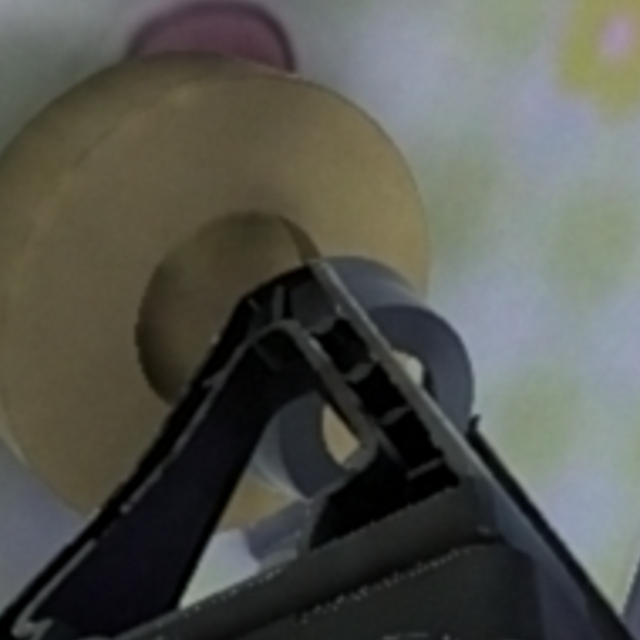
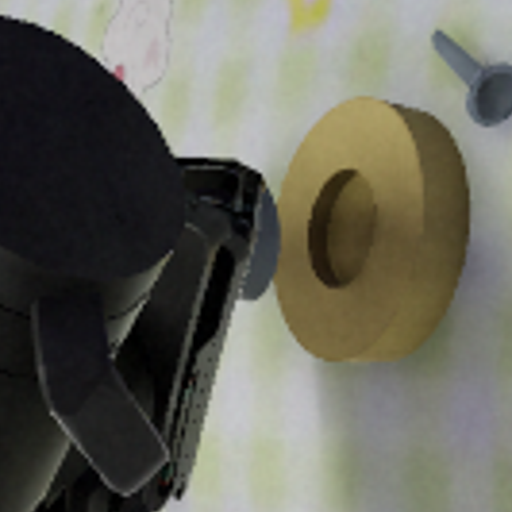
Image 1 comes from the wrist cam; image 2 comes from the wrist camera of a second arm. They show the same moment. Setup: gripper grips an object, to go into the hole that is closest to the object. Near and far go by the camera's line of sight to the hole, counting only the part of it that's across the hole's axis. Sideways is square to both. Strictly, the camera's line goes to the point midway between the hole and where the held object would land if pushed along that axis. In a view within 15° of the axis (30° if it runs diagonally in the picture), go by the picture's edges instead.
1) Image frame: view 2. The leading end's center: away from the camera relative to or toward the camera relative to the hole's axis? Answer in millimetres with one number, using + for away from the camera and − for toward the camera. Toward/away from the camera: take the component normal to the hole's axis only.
+2.1

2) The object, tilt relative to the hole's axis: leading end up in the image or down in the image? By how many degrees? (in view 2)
7° up

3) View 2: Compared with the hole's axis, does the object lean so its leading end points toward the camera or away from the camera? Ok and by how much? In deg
1° toward
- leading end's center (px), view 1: (328, 375)
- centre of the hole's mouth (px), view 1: (236, 316)
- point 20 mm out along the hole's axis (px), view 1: (299, 358)
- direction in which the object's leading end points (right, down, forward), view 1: [-0.48, -0.25, 0.84]
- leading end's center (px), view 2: (250, 239)
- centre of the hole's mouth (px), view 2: (340, 228)
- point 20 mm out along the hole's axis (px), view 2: (295, 222)
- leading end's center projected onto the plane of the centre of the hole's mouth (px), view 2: (333, 249)
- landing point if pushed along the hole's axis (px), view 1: (208, 296)

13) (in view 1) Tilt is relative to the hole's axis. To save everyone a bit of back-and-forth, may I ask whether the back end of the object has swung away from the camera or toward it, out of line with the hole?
Toward
